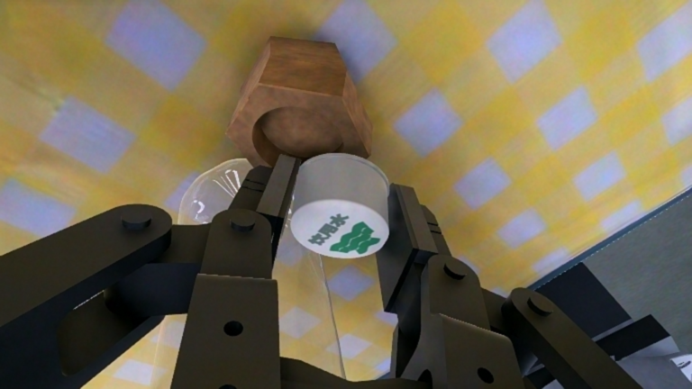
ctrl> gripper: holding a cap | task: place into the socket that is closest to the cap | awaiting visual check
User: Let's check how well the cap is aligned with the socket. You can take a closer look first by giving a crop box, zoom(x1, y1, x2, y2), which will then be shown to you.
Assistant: zoom(200, 50, 490, 340)
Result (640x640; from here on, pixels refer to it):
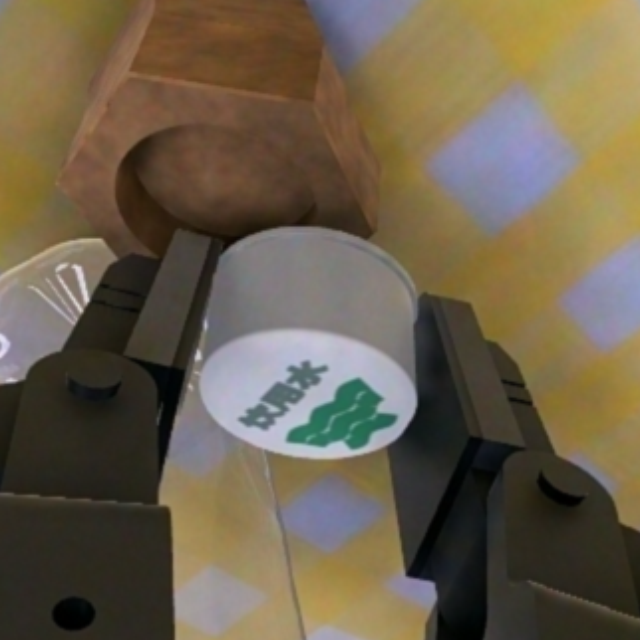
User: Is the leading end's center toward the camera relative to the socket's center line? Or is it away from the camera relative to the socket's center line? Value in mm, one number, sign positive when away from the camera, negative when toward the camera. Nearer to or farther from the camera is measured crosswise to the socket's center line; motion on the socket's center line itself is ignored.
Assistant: 0
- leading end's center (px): (312,301)
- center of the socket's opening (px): (216,208)
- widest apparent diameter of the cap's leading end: 211 px
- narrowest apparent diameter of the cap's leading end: 137 px
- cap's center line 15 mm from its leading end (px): (301,384)
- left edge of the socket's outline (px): (114,188)
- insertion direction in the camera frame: [0.09, -0.76, 0.65]
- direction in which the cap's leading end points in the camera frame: [0.09, -0.77, 0.63]
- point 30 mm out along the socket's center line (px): (177,357)
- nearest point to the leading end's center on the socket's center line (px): (198,279)
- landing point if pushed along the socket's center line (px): (321,230)
